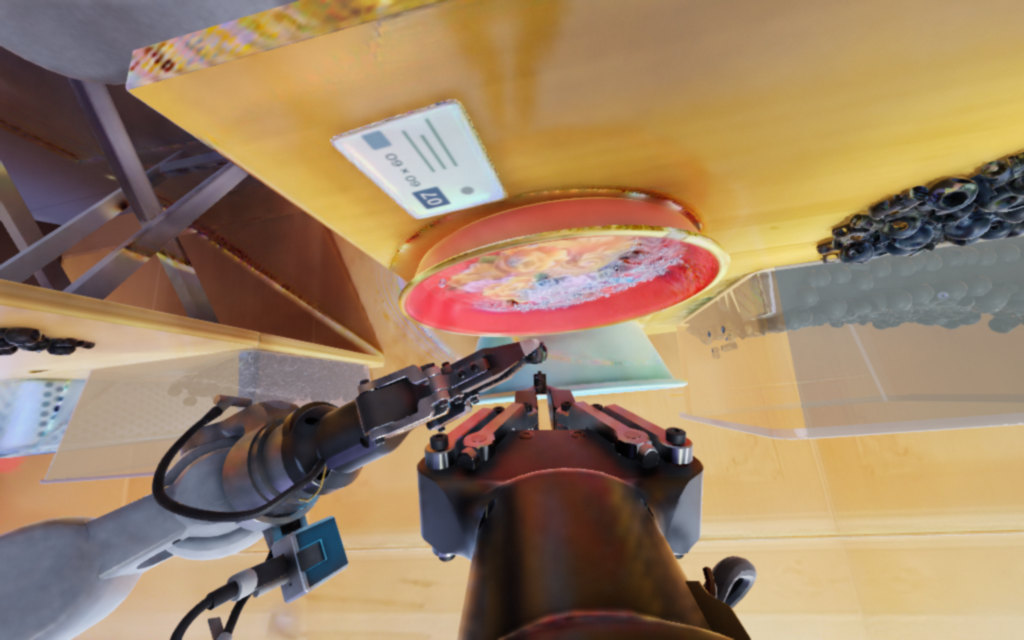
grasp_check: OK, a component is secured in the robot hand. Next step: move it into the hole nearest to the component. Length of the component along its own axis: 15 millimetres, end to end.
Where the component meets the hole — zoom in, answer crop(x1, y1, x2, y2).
crop(470, 320, 570, 420)
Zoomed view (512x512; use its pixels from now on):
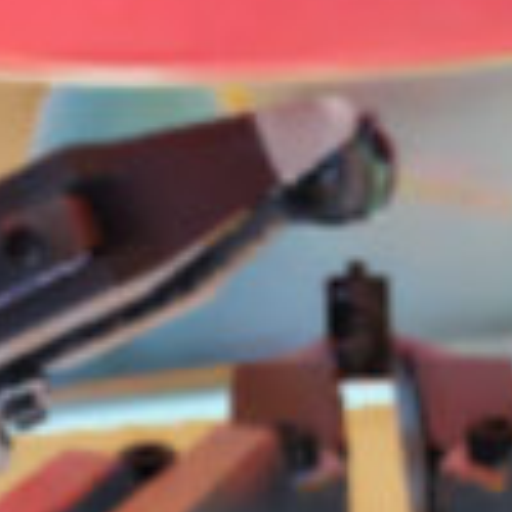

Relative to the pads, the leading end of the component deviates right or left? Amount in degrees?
0 deg

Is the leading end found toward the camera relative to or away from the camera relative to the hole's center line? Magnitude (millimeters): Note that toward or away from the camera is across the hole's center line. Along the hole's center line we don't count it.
Unclear from this view: somewhere between 19.0 mm toward and 8.0 mm away. I'd look again from closer, or from another side.

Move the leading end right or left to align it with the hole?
Left

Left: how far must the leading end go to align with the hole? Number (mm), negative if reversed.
2.0

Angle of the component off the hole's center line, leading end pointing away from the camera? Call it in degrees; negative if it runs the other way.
3

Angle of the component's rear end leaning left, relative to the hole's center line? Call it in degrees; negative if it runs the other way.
3

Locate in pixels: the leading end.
[355, 262]

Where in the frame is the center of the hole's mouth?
[335, 221]

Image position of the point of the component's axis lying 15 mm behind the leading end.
[361, 380]

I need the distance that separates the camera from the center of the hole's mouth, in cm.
24.0 cm

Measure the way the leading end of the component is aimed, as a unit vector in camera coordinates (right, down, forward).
[-0.03, -0.96, 0.28]

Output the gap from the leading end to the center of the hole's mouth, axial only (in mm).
6.2 mm

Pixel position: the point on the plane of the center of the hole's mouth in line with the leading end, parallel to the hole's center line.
[350, 214]

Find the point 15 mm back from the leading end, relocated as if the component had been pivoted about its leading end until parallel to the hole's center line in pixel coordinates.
[368, 380]
